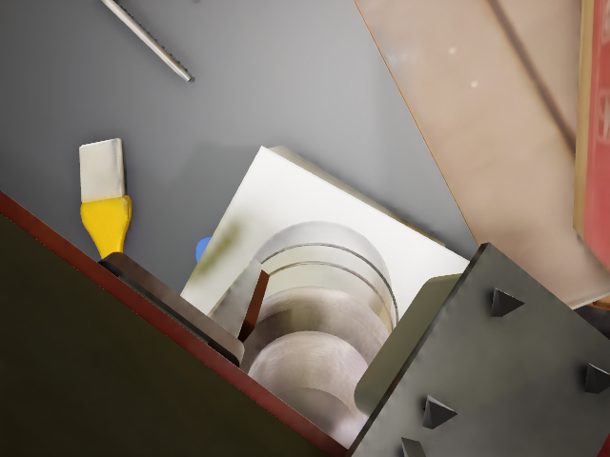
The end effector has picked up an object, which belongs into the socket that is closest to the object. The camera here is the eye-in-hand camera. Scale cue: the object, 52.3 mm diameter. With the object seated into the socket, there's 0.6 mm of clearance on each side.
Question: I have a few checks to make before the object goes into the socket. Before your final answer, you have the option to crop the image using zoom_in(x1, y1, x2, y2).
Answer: zoom_in(130, 70, 470, 410)
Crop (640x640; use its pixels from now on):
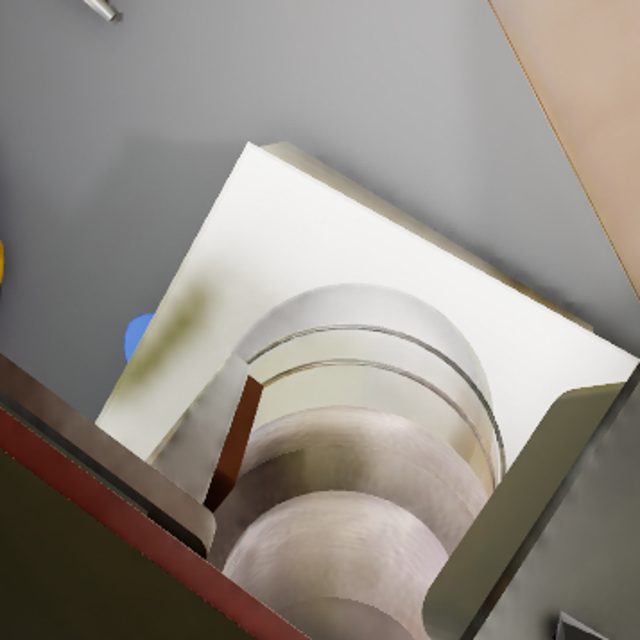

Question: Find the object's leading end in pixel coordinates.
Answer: [349, 472]

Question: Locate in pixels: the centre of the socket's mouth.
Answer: [353, 424]

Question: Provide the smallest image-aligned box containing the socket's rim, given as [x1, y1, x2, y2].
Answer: [211, 283, 493, 562]

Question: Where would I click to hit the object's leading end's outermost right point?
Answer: [505, 476]

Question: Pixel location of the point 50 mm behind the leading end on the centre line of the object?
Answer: [337, 616]

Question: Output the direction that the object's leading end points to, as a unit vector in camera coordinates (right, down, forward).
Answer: [0.05, -0.22, 0.97]

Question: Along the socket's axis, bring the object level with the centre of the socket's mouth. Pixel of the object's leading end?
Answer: [340, 442]

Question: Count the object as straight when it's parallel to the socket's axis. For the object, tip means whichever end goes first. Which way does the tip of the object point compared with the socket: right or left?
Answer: Right

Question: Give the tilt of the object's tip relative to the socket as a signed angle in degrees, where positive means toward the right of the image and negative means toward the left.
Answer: +6°

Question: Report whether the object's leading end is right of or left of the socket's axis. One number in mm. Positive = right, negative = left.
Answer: -2.6

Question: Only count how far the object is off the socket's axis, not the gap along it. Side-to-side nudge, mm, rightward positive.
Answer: 2.6 mm

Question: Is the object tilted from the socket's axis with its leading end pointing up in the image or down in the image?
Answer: Up

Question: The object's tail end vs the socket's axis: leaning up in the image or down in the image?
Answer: Down

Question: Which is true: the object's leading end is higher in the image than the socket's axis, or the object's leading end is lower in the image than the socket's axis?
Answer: Lower

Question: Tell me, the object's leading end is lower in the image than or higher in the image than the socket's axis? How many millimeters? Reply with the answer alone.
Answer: Lower, 3.6 mm
